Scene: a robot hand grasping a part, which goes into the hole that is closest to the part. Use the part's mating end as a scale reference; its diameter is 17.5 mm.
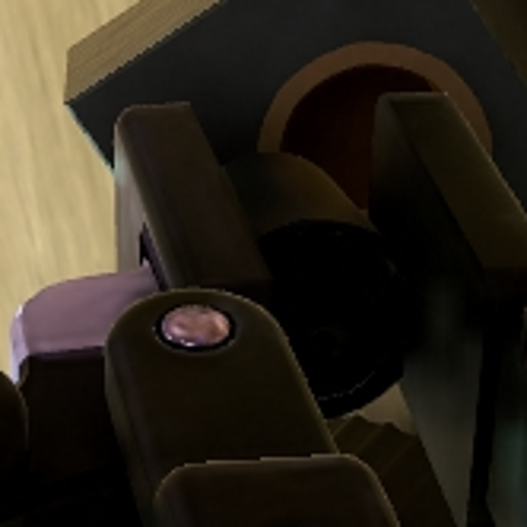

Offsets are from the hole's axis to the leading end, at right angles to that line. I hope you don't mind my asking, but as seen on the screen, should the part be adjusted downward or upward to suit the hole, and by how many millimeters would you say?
Upward, 6.2 mm

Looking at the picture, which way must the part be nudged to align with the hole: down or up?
Up

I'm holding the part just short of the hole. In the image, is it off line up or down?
down

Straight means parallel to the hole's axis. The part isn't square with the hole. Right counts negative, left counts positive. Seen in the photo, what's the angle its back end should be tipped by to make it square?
6°

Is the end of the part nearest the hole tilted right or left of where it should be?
left

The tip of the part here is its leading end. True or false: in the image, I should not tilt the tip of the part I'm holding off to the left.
True

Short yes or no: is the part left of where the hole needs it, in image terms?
Yes

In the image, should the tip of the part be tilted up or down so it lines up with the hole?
down

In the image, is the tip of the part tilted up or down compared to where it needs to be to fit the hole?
up

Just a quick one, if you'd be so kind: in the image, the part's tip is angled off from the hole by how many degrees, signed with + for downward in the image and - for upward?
-7°
